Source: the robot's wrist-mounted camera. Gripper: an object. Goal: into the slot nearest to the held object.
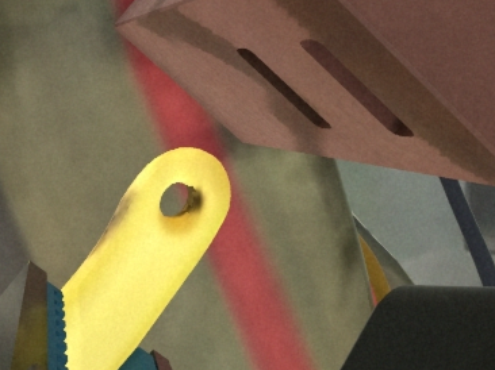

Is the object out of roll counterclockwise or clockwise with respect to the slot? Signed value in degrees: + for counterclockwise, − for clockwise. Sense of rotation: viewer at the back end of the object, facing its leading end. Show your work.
Across its leading end, its midline runs from [194, 141] to [230, 171]
Matched to the slot, that would run from [191, 140] to [234, 172]
So it's rolled about 16° clockwise
=> -16
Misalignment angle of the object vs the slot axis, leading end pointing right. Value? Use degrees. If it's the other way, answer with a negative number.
-4
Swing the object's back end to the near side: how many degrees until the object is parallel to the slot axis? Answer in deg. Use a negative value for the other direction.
0
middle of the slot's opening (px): [284, 89]
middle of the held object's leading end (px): [213, 156]
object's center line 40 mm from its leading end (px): [77, 349]
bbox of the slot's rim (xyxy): [237, 48, 330, 128]
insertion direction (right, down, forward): [0.63, -0.78, 0.03]
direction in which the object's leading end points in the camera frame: [0.57, -0.82, 0.03]
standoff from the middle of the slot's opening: 17.1 mm
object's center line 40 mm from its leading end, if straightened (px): [64, 339]
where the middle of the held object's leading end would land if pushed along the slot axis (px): [275, 79]
